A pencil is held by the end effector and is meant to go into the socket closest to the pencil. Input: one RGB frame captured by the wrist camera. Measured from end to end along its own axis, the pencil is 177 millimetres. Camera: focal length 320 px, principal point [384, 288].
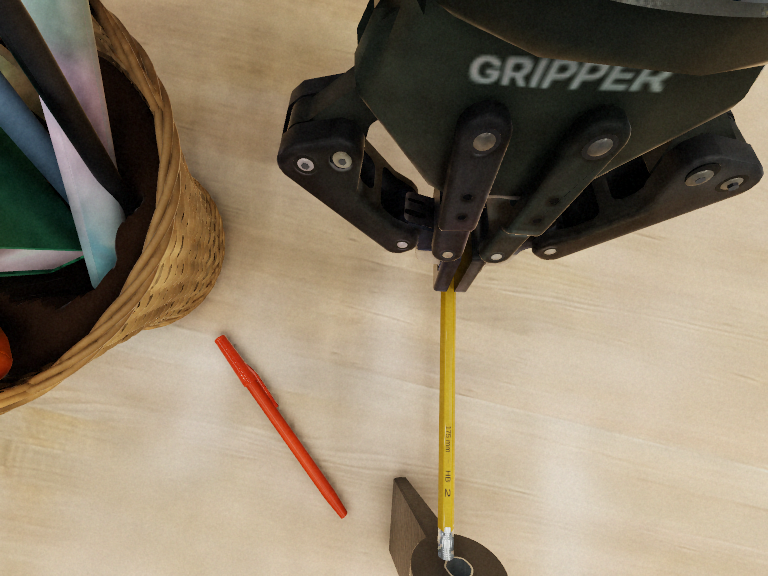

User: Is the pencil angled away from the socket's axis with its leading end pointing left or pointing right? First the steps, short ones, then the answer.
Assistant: Leading end at [445, 554]
50 mm back along its center line: [446, 444]
If it were straight, that would be at [452, 448]
The difference has a component of 5.7 px left
At about 2.11 px/mm, that's 5.7 / 2.11 = 2.7 mm
Its tail end leans asin(2.7 / 50) = 3° that way, so its leading end points right
So: right

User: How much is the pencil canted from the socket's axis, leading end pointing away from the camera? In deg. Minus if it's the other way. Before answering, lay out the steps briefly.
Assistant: If it were straight, the pencil would be seen about 54° from end-on
It's seen about 58° from end-on
Its tail end leans 58 - 54 = 4° away from the camera, so its leading end points towards the camera
So: -4

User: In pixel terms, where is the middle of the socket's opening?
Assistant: [458, 567]

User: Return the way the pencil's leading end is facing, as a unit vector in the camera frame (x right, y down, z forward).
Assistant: [-0.03, 0.99, -0.13]

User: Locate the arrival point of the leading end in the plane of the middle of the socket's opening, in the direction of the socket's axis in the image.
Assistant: [445, 565]
